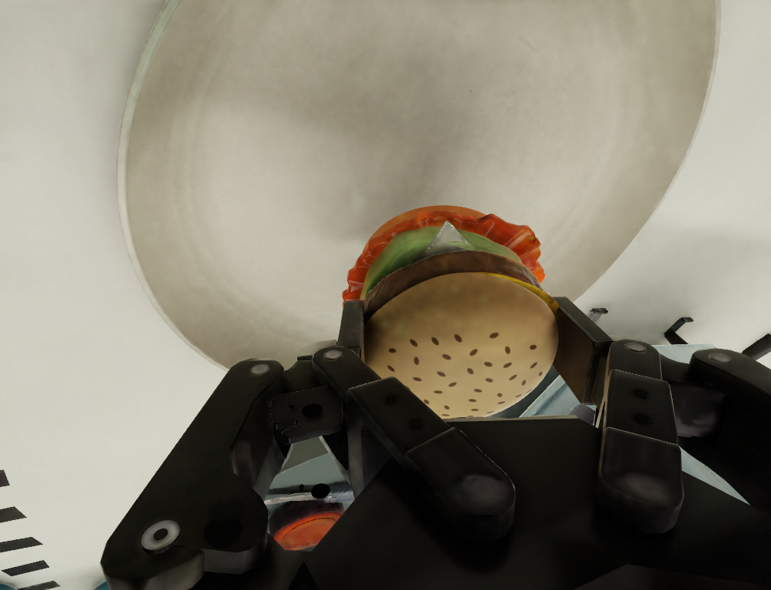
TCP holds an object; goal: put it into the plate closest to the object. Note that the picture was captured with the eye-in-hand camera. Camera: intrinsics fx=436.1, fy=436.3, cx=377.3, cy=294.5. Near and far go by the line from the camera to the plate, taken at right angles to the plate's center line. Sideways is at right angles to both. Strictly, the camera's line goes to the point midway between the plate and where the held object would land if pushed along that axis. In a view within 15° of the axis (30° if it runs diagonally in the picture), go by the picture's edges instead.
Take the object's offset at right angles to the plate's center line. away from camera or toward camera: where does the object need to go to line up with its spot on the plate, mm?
toward camera, 7.0 mm
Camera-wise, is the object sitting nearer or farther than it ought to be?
farther
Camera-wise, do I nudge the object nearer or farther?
nearer
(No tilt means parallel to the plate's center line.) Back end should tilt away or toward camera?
away
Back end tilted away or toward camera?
toward
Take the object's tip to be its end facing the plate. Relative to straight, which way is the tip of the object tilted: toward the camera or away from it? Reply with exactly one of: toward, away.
away
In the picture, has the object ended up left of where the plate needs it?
Yes
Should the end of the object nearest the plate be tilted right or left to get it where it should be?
left
